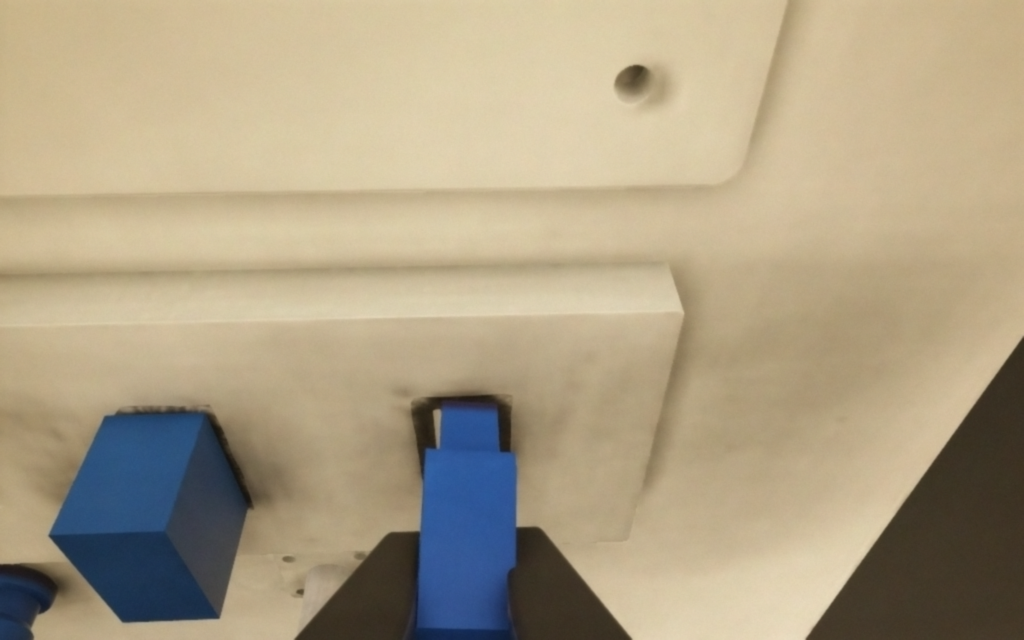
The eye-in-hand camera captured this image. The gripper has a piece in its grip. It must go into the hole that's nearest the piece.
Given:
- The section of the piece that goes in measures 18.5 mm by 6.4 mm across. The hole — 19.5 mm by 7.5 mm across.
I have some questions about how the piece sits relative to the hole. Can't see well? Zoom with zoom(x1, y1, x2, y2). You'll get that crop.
zoom(330, 240, 730, 640)
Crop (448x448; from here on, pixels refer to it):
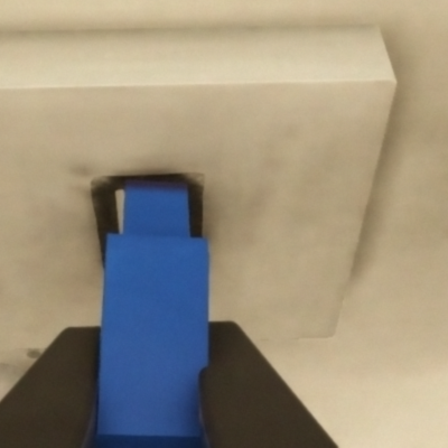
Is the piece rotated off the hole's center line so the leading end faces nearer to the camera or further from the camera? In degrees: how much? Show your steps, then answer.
If it were straight, the piece would be seen about 55° from end-on
It's seen about 43° from end-on
Its rear end leans 55 - 43 = 12° nearer to the camera, so its leading end points further from the camera
Answer: further, 12°
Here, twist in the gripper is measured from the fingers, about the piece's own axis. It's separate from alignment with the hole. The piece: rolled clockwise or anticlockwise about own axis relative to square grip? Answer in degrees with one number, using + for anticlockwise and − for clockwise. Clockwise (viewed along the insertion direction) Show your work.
Across its leading end, its midline runs from (120, 246) to (178, 249)
Square in the fingers, that would run from (120, 248) to (178, 246)
So it's rolled about 6° clockwise
Answer: -6
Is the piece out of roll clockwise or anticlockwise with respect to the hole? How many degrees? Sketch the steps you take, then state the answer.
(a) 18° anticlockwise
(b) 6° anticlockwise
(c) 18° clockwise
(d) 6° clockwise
Across its leading end, its midline runs from (120, 246) to (178, 249)
Matched to the hole, that would run from (120, 248) to (178, 246)
So it's rolled about 6° clockwise
Answer: d
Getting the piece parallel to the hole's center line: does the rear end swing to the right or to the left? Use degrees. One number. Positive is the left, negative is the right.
0
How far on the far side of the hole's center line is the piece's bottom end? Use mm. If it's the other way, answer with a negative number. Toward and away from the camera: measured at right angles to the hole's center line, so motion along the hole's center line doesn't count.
-4.7
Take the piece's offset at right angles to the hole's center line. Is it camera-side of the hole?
Yes.
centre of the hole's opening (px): (150, 241)
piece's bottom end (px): (149, 247)
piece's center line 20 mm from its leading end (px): (148, 404)
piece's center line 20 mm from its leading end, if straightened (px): (149, 429)
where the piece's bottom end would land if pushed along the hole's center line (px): (149, 217)
